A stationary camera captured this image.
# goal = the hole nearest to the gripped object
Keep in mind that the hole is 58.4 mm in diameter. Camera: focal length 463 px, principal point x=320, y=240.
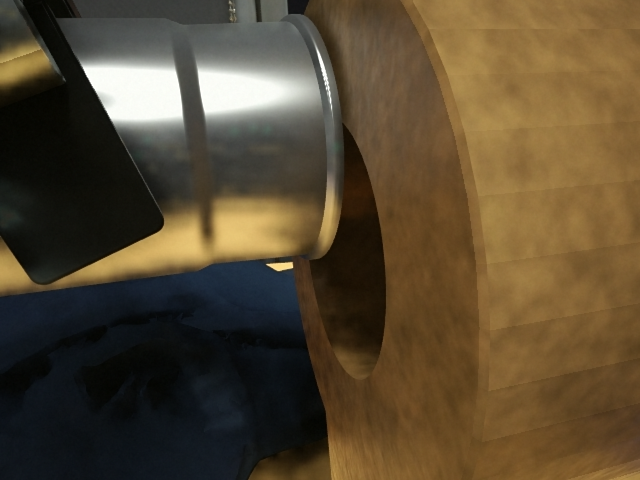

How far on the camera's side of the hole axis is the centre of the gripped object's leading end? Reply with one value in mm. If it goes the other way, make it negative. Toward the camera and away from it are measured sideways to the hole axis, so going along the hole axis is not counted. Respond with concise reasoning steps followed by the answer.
Leading end at x=299, y=143, hole at x=335, y=248
Gap along the axis ≈ 3.3 mm
Pushed straight in, it lands at x=312, y=142
Its miss has a component of 13.6 px farther from the camera
Scale that way ≈ 1.09 px/mm
Offset = 13.6 / 1.09 = 12.5 mm
=> -12.5

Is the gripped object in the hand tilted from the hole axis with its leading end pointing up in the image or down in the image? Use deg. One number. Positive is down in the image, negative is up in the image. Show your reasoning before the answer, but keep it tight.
Leading end at x=299, y=143
30 mm back along its center line: x=173, y=152
If it were straight, that would be at x=173, y=151
The difference has a component of 2.4 px down in the image
At about 4.43 px/mm, that's 2.4 / 4.43 = 0.5 mm
Its back end leans asin(0.5 / 30) = 1° that way, so its leading end points up in the image
=> -1

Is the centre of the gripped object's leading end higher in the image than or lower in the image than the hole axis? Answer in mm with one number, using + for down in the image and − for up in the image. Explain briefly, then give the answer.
Leading end at x=299, y=143, hole at x=335, y=248
Gap along the axis ≈ 3.3 mm
Pushed straight in, it lands at x=312, y=142
Its miss has a component of 107.1 px up in the image
Scale that way ≈ 4.2 px/mm
Offset = 107.1 / 4.2 = 25.5 mm
=> -25.5

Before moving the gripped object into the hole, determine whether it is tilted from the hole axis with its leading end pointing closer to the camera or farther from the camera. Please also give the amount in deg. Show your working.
Leading end at x=299, y=143
30 mm back along its center line: x=173, y=152
If it were straight, that would be at x=173, y=151
The difference has a component of 1.1 px closer to the camera
At about 0.53 px/mm, that's 1.1 / 0.53 = 2.1 mm
Its back end leans asin(2.1 / 30) = 4° that way, so its leading end points farther from the camera
=> Farther, 4°
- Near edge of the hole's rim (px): x=384, y=264
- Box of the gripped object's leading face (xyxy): [270, 14, 344, 258]
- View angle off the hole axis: 74°
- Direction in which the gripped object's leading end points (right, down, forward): [0.94, -0.13, 0.31]
